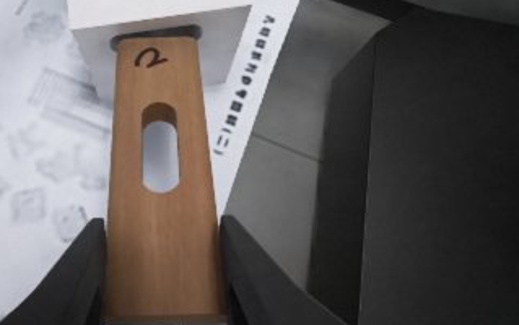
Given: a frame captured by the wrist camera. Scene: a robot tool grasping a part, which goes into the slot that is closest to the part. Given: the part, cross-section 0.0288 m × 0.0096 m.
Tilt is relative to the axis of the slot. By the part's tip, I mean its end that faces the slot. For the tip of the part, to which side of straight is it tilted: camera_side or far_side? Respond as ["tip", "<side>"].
["tip", "far_side"]
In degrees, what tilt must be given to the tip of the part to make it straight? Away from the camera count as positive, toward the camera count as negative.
-21°
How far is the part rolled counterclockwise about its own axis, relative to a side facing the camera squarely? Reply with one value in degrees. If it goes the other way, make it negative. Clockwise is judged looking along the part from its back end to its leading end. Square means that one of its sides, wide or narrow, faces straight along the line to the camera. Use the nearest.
0
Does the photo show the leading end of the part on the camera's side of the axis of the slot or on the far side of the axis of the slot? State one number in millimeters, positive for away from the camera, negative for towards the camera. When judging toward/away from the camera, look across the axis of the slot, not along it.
0
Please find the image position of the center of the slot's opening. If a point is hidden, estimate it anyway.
(156, 39)
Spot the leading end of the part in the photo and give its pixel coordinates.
(157, 47)
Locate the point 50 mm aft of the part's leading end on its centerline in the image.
(160, 169)
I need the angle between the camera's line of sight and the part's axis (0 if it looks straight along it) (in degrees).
44°
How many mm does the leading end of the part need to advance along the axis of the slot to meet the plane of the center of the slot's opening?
4 mm
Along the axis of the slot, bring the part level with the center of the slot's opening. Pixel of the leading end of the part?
(155, 38)
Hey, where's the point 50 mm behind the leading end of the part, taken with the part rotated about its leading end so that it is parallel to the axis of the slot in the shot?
(180, 188)
